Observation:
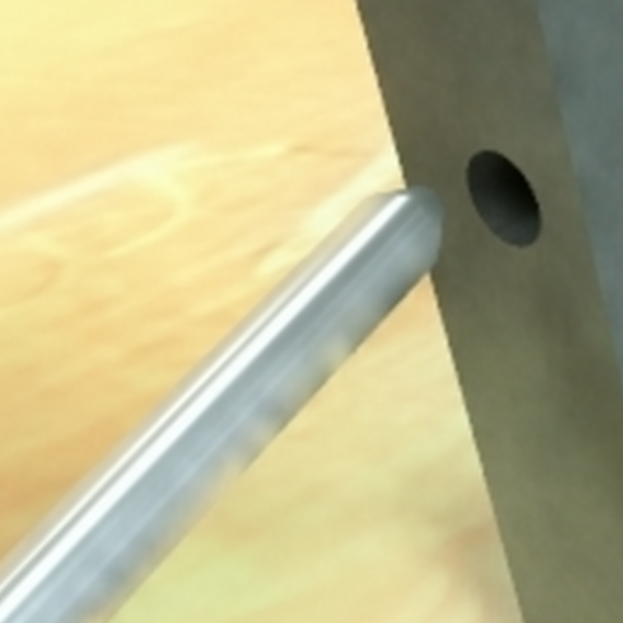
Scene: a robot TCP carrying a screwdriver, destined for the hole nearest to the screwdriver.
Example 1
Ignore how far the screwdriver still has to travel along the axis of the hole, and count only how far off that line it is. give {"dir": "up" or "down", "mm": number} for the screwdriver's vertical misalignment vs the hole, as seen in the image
{"dir": "up", "mm": 2.3}
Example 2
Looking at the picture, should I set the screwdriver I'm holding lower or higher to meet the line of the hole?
lower
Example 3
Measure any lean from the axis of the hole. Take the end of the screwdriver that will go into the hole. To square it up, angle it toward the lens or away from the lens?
Toward the lens
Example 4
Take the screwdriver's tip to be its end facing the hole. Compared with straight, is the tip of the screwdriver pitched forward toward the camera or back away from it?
The tip is pitched back away from the camera.
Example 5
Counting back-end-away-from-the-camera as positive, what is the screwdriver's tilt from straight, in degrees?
-15.5 degrees
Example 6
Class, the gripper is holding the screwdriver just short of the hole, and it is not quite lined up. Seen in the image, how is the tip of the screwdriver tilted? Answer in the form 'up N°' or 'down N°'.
up 11.0°
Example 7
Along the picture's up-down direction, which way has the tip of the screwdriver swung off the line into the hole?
Upward
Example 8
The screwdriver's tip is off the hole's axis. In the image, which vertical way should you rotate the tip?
Down
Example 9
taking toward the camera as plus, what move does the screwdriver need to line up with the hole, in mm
-1.9 mm
